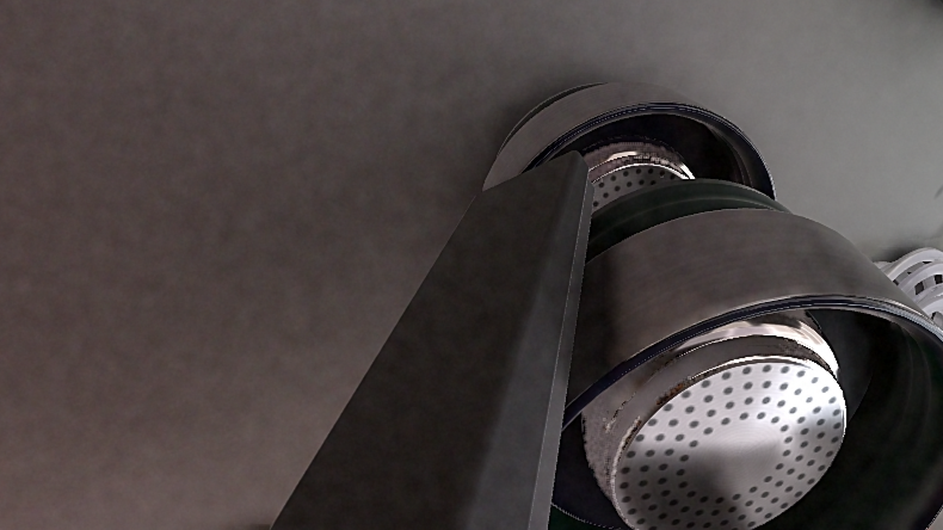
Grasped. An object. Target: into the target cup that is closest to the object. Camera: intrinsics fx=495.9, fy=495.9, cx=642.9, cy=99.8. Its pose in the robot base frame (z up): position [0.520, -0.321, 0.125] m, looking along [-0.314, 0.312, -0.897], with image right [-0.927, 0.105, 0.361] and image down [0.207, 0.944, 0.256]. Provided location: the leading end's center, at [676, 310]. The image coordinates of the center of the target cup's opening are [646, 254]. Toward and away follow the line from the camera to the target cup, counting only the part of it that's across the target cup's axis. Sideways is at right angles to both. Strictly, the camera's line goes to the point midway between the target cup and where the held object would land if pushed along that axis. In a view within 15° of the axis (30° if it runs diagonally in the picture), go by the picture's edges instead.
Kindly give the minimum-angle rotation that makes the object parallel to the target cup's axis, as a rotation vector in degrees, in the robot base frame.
[2, -8, 0]
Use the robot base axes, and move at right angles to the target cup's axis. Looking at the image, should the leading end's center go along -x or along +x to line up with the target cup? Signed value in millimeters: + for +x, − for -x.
1.2
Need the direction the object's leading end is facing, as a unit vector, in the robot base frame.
[-0.15, -0.04, -0.99]
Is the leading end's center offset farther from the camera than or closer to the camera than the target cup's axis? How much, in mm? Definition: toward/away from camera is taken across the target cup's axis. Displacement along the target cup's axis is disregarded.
farther, 6.4 mm
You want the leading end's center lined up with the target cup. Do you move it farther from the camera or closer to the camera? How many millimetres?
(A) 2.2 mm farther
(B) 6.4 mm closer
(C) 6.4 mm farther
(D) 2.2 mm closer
B
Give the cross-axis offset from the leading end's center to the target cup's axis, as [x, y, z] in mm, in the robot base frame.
[1.2, -6.4, 0.0]
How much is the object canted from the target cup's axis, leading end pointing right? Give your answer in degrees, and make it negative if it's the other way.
9
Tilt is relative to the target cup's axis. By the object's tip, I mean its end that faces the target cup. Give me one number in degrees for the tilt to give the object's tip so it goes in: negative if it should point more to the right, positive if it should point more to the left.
+9°
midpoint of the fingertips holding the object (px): [635, 290]
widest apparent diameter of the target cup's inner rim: 305 px
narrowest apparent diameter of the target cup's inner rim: 242 px
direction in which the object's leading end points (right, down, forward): [-0.22, -0.32, 0.92]
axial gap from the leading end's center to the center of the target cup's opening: 11.6 mm
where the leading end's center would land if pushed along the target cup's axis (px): [654, 276]
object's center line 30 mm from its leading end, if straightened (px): [762, 440]
